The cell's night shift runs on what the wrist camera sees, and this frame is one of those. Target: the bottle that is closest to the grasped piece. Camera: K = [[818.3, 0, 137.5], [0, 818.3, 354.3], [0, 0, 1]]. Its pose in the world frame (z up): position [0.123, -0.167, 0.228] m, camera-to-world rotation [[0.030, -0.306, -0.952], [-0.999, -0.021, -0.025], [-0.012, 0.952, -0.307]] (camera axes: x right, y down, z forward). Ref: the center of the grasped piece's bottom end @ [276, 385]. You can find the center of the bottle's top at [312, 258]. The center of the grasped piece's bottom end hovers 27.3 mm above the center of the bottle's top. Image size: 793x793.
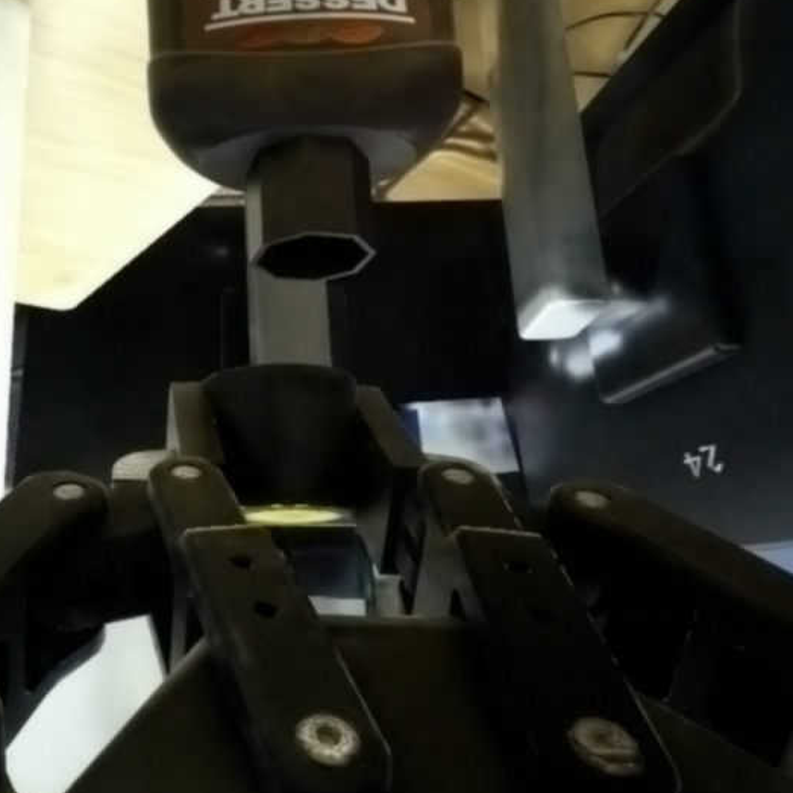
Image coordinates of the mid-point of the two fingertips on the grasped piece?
[269, 428]

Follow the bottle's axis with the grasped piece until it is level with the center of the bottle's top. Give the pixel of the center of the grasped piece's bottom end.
[271, 264]

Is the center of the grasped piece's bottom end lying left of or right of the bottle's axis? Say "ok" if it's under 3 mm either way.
Left

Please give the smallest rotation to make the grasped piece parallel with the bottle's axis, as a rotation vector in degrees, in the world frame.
[0, 0, 0]

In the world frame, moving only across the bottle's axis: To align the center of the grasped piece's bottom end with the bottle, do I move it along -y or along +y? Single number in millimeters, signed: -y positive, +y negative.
8.0

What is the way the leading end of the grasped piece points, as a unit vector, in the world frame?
[-0.01, 0.00, -1.00]

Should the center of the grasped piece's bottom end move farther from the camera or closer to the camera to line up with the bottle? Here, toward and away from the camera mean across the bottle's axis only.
Closer

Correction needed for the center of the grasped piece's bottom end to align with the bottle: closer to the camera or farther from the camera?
Closer
